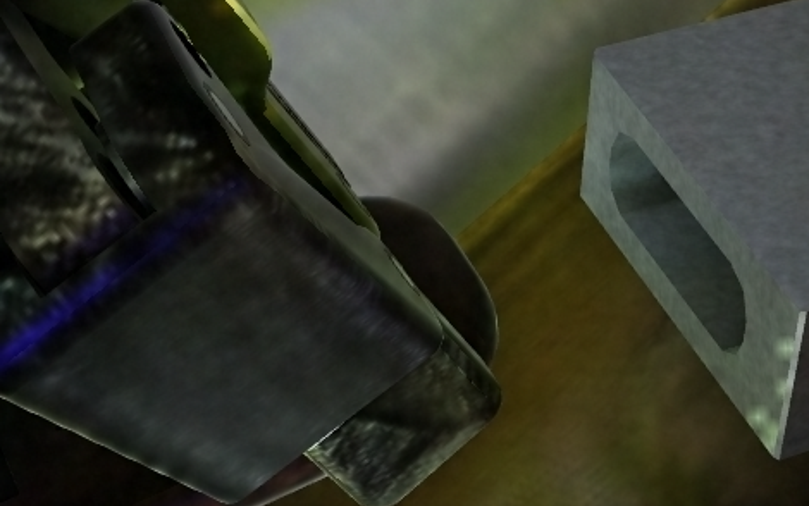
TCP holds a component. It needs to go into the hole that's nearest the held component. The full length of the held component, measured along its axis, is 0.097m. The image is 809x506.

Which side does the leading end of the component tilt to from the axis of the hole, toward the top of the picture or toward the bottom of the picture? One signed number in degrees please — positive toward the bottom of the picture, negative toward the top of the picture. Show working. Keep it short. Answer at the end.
Leading end at [471, 269]
50 mm back along its center line: [105, 432]
If it were straight, that would be at [91, 375]
The difference has a component of 59.1 px toward the bottom of the picture
At about 8.27 px/mm, that's 59.1 / 8.27 = 7.1 mm
Its tail end leans asin(7.1 / 50) = 8° that way, so its leading end points toward the top of the picture
Final answer: -8
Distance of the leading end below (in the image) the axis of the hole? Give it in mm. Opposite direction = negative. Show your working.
Leading end at [471, 269], hole at [674, 240]
Gap along the axis ≈ 31.2 mm
Pushed straight in, it lands at [685, 210]
Its miss has a component of 26.0 px toward the top of the picture
Scale that way ≈ 7.49 px/mm
Offset = 26.0 / 7.49 = 3.5 mm
Final answer: -3.5
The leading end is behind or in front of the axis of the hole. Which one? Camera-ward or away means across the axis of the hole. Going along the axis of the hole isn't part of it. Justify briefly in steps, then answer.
Leading end at [471, 269], hole at [674, 240]
Gap along the axis ≈ 31.2 mm
Pushed straight in, it lands at [685, 210]
Its miss has a component of 18.6 px toward the viewer
Scale that way ≈ 3.13 px/mm
Offset = 18.6 / 3.13 = 5.9 mm
Final answer: In front
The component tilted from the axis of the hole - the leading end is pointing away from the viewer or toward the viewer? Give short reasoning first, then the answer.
If it were straight, the component would be seen about 70° from end-on
It's seen about 79° from end-on
Its tail end leans 79 - 70 = 9° away from the viewer, so its leading end points toward the viewer
Final answer: Toward
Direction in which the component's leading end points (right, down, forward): [0.89, -0.39, 0.24]
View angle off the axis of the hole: 66°
